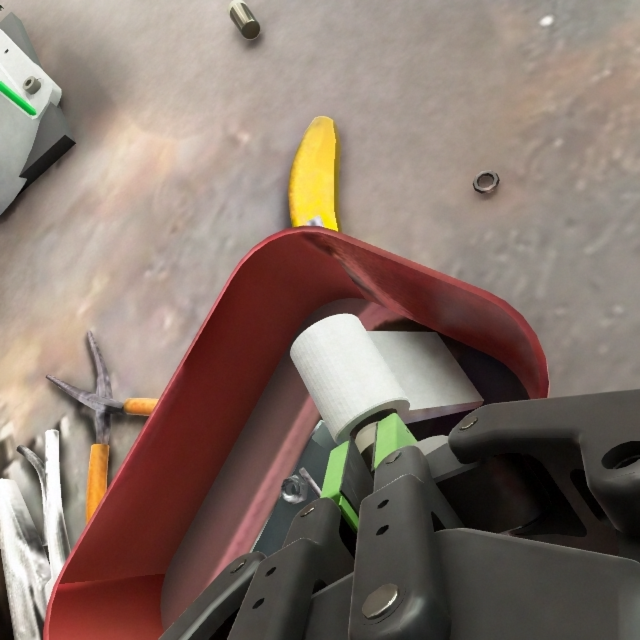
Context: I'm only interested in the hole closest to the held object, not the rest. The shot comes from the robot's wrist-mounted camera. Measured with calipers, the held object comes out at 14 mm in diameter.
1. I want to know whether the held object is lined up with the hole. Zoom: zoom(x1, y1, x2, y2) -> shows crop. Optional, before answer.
zoom(330, 370, 430, 470)
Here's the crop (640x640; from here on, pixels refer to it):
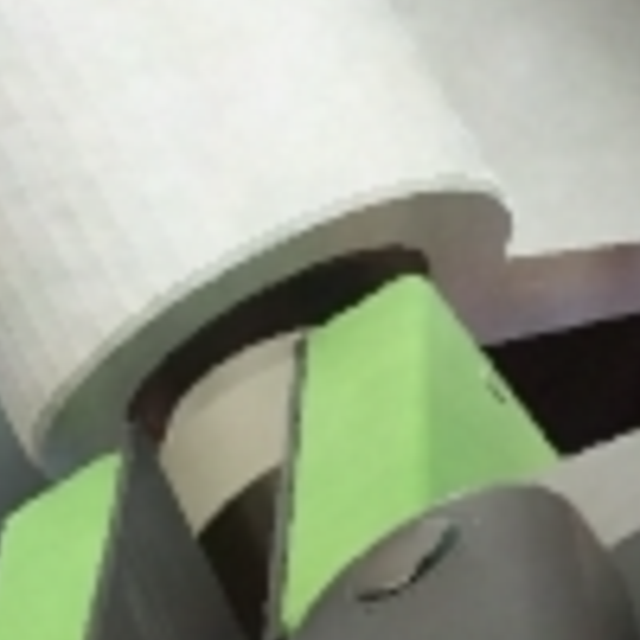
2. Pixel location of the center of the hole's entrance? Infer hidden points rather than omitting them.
(279, 346)
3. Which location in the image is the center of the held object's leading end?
(266, 389)
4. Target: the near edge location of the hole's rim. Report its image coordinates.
(254, 301)
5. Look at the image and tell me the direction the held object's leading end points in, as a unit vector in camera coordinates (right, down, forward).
[-0.36, -0.72, 0.59]
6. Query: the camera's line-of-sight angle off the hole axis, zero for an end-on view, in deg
71
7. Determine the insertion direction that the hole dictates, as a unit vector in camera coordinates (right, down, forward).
[-0.43, -0.75, 0.50]
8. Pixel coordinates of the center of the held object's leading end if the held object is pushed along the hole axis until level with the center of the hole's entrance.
(243, 348)
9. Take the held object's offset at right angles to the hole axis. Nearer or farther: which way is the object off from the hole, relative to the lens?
Nearer
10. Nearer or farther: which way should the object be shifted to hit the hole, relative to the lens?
Farther
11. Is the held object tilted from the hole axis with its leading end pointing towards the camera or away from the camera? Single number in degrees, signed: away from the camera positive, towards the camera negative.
6
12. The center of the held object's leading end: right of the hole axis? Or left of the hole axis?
Left
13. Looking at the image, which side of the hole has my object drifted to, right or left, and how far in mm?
Left, 1.6 mm
